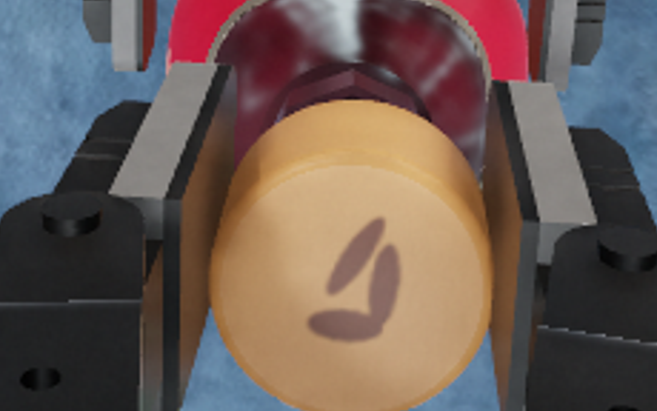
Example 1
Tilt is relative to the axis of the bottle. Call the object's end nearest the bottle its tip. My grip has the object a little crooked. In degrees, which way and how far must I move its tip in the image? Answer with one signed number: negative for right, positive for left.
2°
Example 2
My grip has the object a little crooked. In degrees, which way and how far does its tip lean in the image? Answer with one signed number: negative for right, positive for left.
-2°
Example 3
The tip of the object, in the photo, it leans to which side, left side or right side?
right
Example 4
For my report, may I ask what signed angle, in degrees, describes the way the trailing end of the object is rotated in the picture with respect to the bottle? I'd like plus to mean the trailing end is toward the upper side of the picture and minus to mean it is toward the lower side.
-7°
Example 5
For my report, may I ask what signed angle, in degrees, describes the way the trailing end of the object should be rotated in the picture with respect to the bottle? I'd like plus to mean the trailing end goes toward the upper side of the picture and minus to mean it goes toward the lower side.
+7°
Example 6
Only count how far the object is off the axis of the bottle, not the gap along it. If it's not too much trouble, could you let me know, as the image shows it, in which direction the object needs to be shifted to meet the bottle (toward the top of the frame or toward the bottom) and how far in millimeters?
Toward the bottom of the frame, 1 mm
